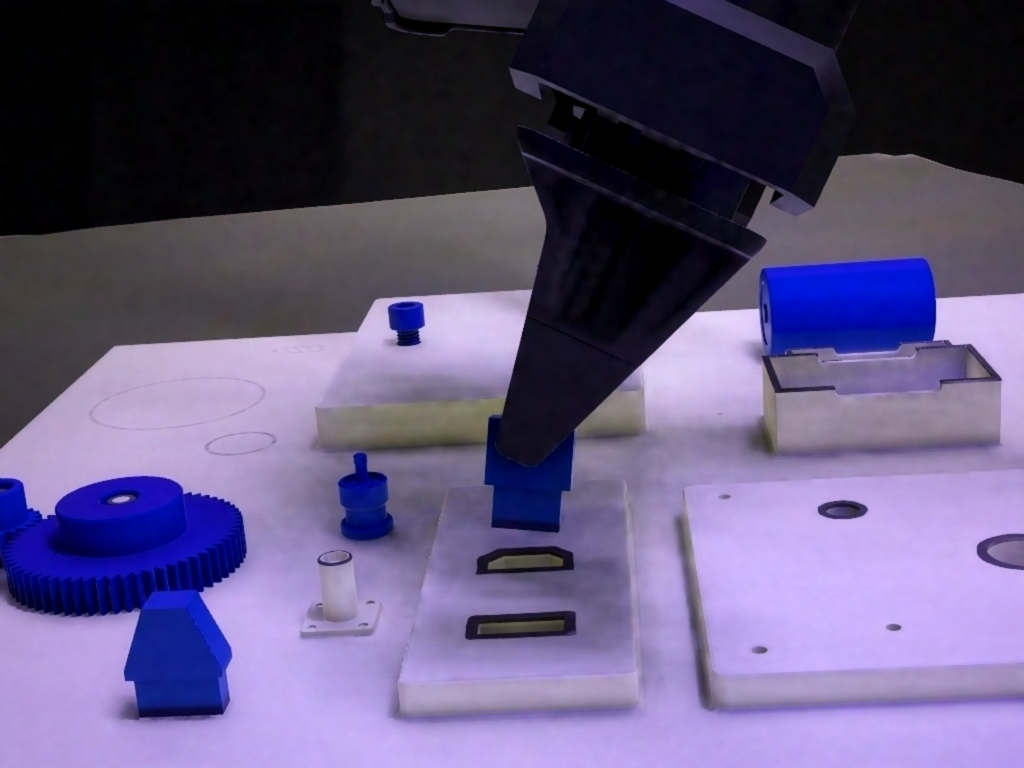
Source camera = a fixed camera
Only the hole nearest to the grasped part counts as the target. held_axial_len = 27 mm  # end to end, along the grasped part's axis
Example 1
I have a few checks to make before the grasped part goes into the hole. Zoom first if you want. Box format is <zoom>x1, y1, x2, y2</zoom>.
<zoom>450, 430, 630, 610</zoom>
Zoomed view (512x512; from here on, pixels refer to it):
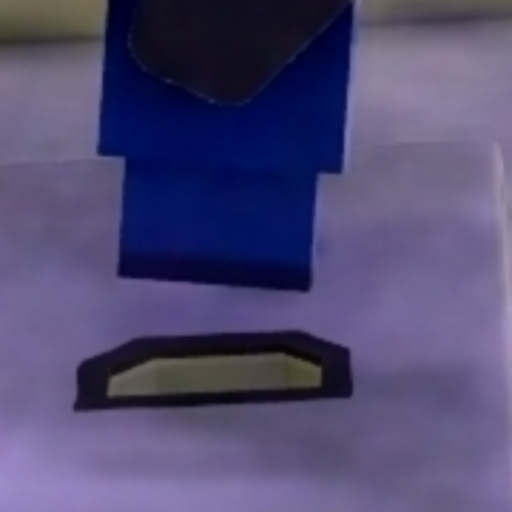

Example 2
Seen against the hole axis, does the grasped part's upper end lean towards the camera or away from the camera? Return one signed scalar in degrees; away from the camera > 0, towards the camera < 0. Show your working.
If it were straight, the grasped part would be seen about 68° from end-on
It's seen about 82° from end-on
Its upper end leans 82 - 68 = 14° away from the camera, so its bottom points towards the camera
Final answer: +14

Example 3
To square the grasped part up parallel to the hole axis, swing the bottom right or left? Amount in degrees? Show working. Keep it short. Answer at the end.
Bottom at (216, 278)
10 mm back along its center line: (224, 162)
If it were straight, that would be at (208, 169)
The difference has a component of 16.5 px right
At about 11.75 px/mm, that's 16.5 / 11.75 = 1.4 mm
Its upper end leans asin(1.4 / 10) = 8° that way, so its bottom points left
Final answer: 8 degrees right

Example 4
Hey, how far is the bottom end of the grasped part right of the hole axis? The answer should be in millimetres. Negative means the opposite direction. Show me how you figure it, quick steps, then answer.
Bottom at (216, 278), hole at (215, 368)
Gap along the axis ≈ 8.3 mm
Pushed straight in, it lands at (223, 368)
Its miss has a component of 8.3 px right
Scale that way ≈ 11.62 px/mm
Offset = 8.3 / 11.62 = 0.7 mm
Final answer: +0.7

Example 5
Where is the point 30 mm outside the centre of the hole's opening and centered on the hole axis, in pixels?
(190, 39)

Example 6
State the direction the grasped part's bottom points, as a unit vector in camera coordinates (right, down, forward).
[-0.07, 1.00, 0.05]
